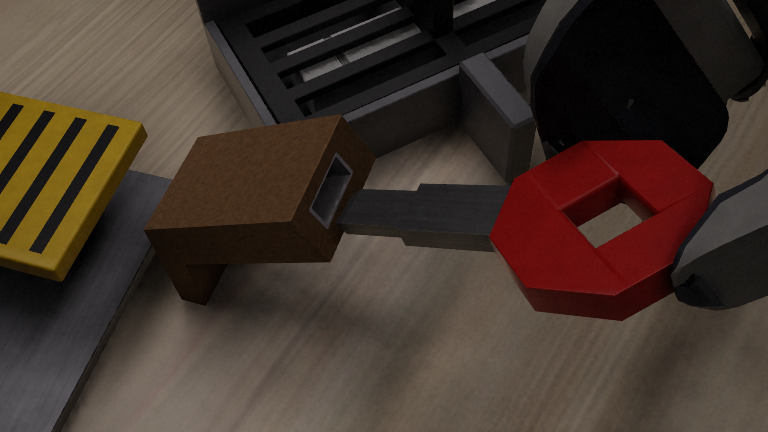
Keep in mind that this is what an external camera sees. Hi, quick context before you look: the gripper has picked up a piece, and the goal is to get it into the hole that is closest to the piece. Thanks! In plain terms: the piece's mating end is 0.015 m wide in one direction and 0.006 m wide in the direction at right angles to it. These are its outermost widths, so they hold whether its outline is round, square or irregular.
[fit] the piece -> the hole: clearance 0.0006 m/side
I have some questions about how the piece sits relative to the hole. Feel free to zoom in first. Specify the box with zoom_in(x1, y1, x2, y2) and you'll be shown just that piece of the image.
zoom_in(260, 40, 610, 390)
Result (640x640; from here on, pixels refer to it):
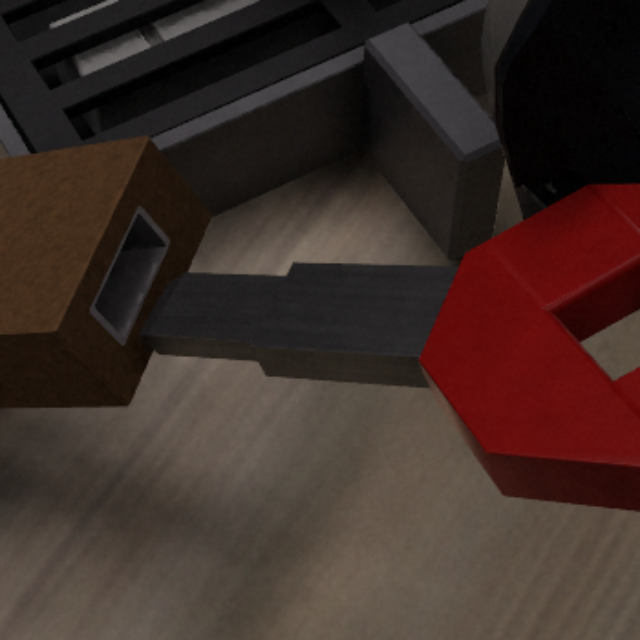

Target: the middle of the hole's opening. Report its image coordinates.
[131, 274]

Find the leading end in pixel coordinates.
[154, 312]

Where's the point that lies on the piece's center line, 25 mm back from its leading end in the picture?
[315, 320]

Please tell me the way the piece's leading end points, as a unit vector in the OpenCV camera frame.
[-0.84, -0.04, 0.54]

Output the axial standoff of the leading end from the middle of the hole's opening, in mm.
2

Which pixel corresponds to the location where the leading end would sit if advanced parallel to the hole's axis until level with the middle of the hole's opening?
[143, 312]

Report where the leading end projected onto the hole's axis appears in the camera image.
[142, 274]

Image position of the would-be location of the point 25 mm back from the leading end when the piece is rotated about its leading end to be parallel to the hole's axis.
[306, 302]

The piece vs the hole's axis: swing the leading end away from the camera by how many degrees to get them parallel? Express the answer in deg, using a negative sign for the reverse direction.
5

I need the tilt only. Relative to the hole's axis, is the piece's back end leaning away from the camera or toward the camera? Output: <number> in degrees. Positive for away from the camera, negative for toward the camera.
5

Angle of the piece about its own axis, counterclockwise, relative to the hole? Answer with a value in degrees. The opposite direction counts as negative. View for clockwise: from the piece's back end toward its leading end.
-7

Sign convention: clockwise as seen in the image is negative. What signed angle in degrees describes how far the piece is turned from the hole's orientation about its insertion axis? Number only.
-7

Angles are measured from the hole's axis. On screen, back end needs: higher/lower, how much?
Higher, 5°

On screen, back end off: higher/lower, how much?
Lower, 5°

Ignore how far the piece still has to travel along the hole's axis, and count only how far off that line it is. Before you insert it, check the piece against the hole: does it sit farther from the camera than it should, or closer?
Farther

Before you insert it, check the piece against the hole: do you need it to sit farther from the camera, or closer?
Closer

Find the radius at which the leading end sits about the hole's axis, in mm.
6
